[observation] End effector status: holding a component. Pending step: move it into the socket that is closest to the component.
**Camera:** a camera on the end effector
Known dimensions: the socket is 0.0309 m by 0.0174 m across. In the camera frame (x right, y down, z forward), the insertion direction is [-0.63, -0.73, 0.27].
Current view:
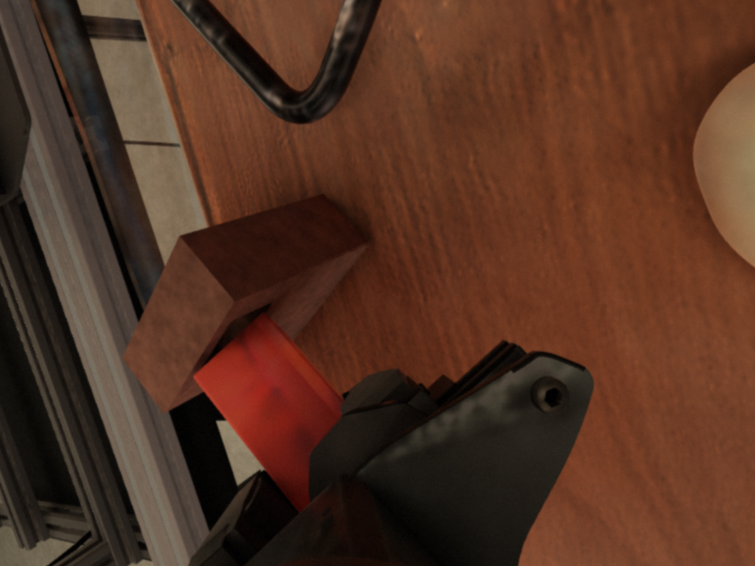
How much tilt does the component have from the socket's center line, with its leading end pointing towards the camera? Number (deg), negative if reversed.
-8

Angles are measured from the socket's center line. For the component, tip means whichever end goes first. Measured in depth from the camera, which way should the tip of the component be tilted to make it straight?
Toward the camera

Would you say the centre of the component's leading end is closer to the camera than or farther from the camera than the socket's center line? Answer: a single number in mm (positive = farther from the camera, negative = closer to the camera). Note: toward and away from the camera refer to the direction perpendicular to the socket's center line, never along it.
-2.6

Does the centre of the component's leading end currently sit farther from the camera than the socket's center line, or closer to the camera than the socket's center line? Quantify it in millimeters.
Closer, 2.6 mm

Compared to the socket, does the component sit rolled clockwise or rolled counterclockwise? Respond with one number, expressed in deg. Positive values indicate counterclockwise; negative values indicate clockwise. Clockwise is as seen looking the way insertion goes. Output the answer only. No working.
-42

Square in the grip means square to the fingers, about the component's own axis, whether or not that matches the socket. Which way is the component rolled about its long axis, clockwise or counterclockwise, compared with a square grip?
Clockwise

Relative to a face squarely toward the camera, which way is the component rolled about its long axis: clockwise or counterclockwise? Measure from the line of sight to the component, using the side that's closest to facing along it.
Counterclockwise

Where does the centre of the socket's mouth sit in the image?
[232, 342]

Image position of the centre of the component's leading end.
[234, 347]

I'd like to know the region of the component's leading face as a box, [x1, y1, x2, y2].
[189, 310, 276, 382]

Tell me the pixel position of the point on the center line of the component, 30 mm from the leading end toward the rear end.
[296, 426]

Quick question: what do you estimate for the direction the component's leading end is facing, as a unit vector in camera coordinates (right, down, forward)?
[-0.60, -0.70, 0.39]

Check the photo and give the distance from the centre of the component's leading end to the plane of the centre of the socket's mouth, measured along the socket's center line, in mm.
2.6 mm

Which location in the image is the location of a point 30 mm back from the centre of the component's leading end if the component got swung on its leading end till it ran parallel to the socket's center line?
[299, 427]

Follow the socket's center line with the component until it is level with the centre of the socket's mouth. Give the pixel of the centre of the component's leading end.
[229, 341]
